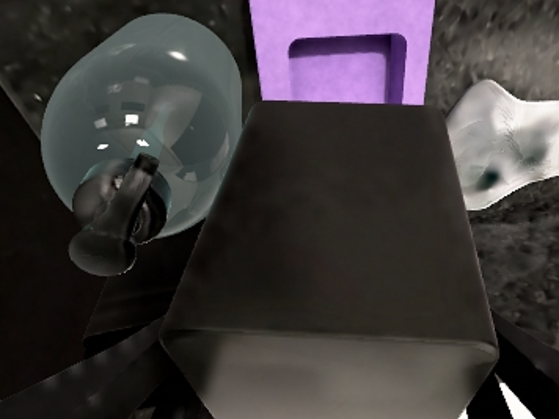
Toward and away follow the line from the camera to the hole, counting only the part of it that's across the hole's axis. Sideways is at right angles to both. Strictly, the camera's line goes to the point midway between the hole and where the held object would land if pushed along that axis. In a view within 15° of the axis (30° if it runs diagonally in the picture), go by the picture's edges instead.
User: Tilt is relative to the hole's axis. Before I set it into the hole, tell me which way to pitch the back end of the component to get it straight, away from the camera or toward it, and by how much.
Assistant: Toward the camera by 3°

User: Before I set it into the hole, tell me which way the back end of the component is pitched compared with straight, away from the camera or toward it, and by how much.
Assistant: Away from the camera by 3°

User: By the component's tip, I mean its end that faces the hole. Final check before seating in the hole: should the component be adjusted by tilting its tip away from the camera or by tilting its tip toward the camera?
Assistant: It should be adjusted by tilting its tip 3° away from the camera.

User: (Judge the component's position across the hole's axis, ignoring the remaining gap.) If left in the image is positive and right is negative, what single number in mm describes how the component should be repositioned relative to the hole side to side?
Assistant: -20.0 mm

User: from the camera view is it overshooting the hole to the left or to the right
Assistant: to the left

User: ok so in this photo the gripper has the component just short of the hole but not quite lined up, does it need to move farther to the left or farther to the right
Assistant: farther to the right

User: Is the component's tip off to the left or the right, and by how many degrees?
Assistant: The right, 18°
